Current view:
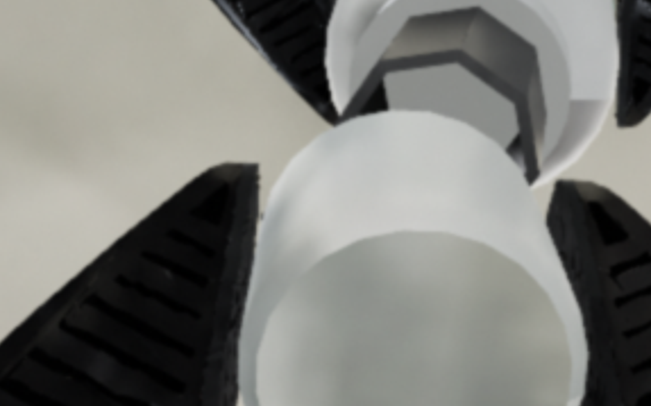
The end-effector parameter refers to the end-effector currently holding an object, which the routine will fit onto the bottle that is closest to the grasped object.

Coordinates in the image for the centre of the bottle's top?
[435, 148]
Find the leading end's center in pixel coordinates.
[401, 245]
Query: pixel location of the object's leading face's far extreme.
[355, 368]
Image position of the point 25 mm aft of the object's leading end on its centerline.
[413, 369]
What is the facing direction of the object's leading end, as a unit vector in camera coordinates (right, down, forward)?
[-0.05, -0.28, 0.96]
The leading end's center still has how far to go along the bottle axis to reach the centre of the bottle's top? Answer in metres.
0.0125 m
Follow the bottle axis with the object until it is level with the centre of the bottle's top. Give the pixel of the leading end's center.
[417, 203]
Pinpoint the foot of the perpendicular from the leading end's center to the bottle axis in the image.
[421, 186]
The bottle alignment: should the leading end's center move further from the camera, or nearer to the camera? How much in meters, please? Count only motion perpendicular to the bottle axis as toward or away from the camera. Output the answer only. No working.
Nearer, 0.0063 m
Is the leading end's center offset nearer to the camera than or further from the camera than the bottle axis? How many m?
Further, 0.0063 m
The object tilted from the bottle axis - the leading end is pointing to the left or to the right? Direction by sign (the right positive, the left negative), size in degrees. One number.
-9.7
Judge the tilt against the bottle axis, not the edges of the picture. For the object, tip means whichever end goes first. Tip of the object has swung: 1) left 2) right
1
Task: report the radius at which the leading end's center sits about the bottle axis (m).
0.0063 m
